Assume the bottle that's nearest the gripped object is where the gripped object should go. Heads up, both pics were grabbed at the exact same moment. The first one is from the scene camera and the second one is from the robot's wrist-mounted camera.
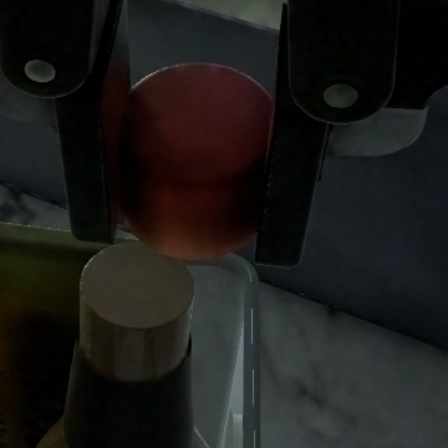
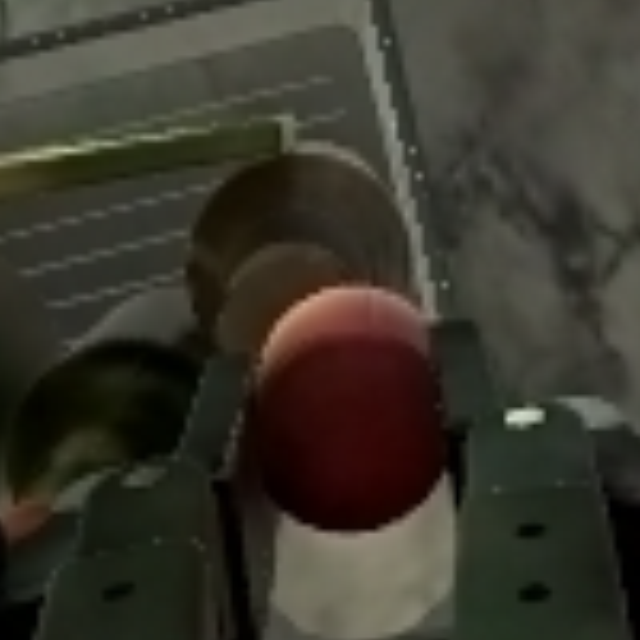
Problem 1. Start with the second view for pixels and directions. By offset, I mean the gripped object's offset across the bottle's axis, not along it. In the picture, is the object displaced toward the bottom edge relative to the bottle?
Yes
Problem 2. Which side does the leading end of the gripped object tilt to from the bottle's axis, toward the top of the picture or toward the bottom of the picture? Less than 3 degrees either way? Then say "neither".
up
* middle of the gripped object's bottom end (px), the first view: [194, 196]
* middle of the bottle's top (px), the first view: [137, 283]
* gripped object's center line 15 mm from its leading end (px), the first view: [198, 139]
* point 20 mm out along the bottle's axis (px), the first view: [141, 209]
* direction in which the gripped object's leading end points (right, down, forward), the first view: [0.11, 0.57, 0.82]
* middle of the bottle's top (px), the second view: [289, 326]
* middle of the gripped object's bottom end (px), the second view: [351, 378]
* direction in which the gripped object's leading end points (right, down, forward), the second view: [-0.09, -0.07, 0.99]
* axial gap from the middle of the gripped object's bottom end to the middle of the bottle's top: 28.2 mm
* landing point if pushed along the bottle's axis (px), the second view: [350, 340]
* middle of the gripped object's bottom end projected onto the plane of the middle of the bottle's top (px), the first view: [183, 304]
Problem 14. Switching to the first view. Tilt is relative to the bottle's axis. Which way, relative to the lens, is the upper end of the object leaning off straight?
Toward the lens
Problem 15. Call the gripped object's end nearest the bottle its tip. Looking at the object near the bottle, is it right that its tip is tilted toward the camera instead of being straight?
No
